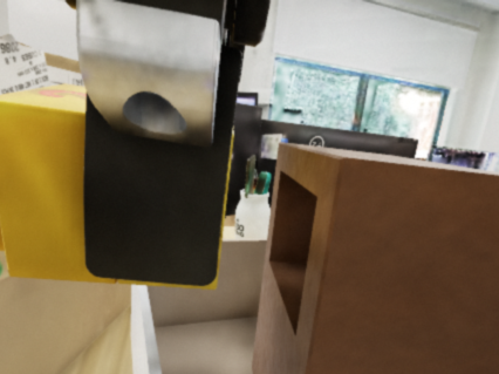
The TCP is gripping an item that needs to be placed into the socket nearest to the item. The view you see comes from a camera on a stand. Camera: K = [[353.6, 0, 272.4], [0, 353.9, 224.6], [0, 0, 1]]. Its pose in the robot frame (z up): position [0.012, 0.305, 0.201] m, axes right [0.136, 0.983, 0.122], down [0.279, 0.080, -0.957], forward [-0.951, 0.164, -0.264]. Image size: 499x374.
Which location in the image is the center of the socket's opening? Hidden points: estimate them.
(286, 237)
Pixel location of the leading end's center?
(225, 180)
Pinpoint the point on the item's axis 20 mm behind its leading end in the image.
(140, 170)
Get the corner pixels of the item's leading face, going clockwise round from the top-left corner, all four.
(231, 101), (234, 133), (216, 291), (221, 204)
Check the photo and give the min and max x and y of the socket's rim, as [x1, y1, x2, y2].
[269, 170, 317, 337]
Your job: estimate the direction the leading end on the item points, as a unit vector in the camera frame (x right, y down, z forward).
[0.98, 0.10, 0.17]
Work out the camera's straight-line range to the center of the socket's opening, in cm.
10.4 cm
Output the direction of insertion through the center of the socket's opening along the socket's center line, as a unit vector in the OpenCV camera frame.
[0.98, 0.08, 0.16]
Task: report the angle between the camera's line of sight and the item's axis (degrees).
89
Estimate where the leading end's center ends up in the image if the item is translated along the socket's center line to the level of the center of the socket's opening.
(302, 187)
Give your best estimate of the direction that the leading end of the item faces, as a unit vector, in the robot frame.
[0.00, 1.00, -0.02]
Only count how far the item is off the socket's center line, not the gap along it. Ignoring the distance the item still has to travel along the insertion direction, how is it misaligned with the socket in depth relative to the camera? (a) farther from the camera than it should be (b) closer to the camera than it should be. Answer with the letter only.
b
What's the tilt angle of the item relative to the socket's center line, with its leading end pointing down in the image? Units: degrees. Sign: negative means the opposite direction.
1
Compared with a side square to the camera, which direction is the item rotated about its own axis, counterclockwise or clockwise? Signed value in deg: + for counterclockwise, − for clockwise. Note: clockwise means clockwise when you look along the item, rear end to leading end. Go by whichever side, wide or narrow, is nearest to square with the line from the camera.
-18
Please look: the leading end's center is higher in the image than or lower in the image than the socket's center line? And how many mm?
14 mm higher
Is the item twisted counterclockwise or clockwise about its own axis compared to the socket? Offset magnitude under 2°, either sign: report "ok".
Clockwise
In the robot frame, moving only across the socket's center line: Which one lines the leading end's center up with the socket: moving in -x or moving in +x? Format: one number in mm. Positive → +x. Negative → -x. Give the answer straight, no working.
-10
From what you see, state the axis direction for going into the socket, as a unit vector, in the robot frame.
[0.00, 1.00, 0.00]
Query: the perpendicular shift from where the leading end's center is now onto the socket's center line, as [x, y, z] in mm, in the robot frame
[-10.2, 0.0, -16.7]
